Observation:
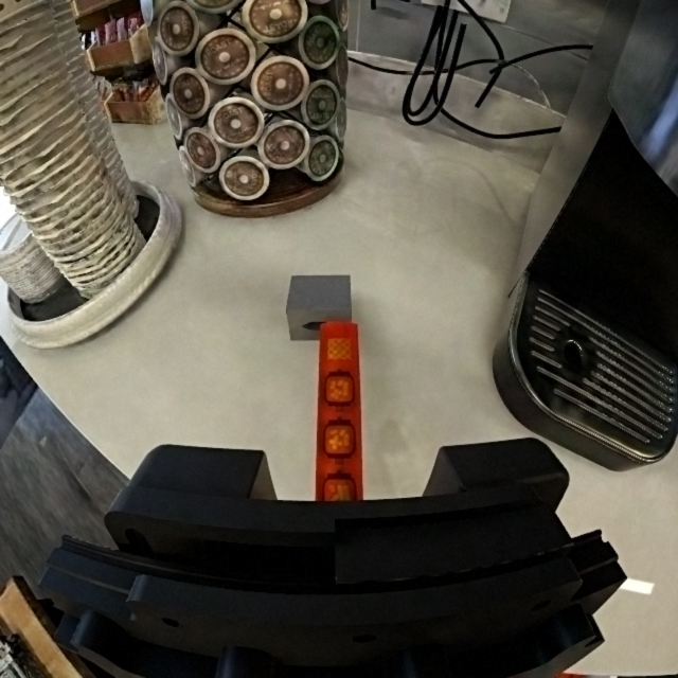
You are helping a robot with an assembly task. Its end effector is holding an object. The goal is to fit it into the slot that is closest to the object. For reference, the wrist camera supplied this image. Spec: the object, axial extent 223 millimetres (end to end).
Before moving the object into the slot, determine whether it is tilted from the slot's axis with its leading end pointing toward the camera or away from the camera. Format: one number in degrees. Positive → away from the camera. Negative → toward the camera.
-10.4
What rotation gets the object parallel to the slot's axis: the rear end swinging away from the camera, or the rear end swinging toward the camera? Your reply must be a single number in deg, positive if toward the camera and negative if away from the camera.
10.4
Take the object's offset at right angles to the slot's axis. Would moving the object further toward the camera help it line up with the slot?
No
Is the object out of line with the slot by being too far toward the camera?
Yes
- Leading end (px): [338, 323]
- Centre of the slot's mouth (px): [320, 326]
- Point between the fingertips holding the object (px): [337, 513]
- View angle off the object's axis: 54.7°
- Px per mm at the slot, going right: 1.6
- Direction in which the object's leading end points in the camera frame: [0.00, -0.84, 0.54]
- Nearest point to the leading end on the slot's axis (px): [320, 334]
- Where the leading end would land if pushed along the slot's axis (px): [338, 315]
